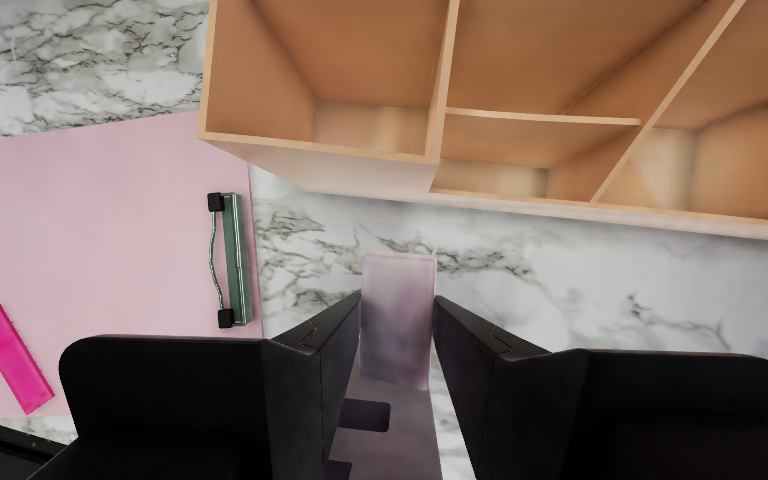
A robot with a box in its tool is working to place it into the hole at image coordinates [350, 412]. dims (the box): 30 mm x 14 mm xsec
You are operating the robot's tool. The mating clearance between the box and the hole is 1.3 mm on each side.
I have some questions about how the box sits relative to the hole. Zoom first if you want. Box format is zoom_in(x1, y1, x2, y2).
zoom_in(230, 200, 490, 460)
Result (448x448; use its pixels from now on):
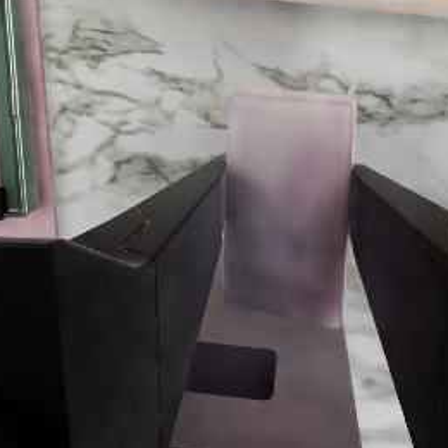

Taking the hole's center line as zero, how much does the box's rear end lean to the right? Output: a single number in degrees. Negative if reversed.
0

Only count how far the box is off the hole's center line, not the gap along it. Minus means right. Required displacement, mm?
18.3 mm

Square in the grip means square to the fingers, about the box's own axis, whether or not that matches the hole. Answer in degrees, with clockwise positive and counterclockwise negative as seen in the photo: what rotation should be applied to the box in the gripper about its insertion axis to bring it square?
-15°

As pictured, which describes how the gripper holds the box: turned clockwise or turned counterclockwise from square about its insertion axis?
It's held turned clockwise from square.

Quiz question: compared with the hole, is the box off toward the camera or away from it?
Away from it

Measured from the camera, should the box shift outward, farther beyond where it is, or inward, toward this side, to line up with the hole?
Inward

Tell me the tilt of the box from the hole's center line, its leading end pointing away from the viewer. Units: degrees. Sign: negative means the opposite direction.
4

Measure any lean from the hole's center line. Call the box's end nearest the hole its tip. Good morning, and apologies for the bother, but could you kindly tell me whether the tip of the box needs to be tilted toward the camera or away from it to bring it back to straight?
Toward

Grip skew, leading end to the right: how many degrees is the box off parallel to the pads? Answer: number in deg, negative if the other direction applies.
-1

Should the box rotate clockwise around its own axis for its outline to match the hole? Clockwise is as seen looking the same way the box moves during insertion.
no

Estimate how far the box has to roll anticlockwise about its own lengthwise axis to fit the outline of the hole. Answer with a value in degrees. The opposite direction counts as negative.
9
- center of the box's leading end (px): (284, 302)
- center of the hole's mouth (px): (207, 366)
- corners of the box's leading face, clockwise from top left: (237, 277), (345, 298), (340, 334), (220, 307)
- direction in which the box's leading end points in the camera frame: [-0.04, 1.00, 0.09]
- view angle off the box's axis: 56°
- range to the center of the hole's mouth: 12.4 cm

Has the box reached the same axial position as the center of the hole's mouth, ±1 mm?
no
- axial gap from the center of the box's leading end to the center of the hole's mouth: 11.5 mm
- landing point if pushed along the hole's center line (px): (282, 347)
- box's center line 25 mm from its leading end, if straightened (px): (288, 205)
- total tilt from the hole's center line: 4°
